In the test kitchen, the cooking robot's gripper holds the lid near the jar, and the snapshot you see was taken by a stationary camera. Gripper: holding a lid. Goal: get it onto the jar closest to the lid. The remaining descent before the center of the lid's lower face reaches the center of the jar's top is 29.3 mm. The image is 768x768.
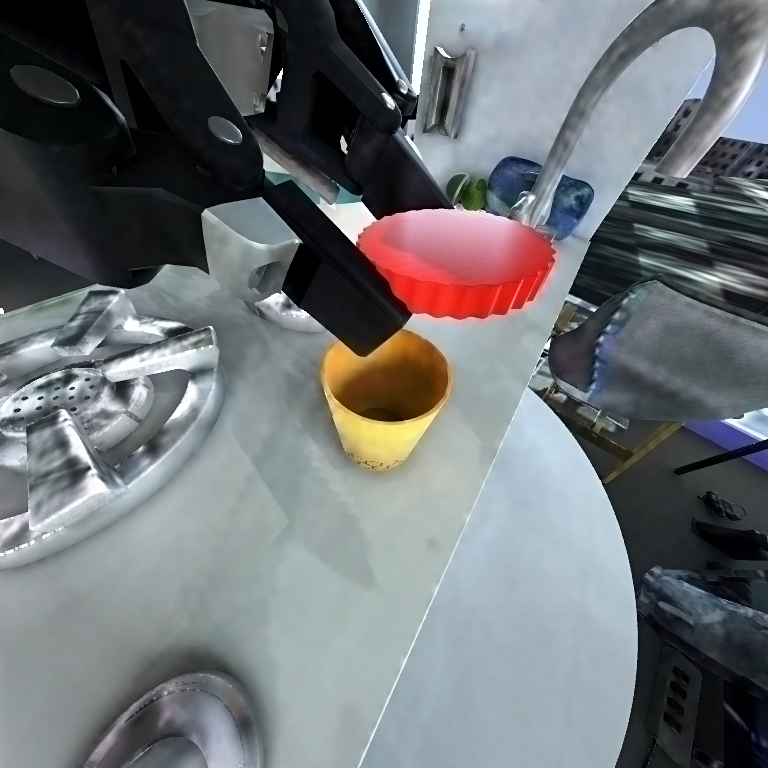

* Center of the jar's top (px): (387, 367)
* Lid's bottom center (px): (446, 267)
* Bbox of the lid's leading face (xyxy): [357, 234, 541, 320]
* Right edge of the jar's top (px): (453, 380)
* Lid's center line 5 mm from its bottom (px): (449, 249)
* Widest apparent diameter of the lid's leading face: 184 px
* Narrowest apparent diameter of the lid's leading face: 85 px
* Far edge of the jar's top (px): (398, 326)
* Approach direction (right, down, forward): [-0.07, 0.61, 0.79]
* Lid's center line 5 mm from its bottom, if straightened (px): (451, 249)
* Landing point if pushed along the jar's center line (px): (424, 343)
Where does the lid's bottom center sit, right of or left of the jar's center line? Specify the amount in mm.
Right, 12 mm
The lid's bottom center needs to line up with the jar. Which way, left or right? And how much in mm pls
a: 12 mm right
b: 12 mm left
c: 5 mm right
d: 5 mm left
b
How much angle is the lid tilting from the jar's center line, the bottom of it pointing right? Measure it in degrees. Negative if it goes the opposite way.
5.1
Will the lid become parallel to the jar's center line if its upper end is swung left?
No
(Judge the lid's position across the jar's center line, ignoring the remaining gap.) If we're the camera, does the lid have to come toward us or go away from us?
toward us
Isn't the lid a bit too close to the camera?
No
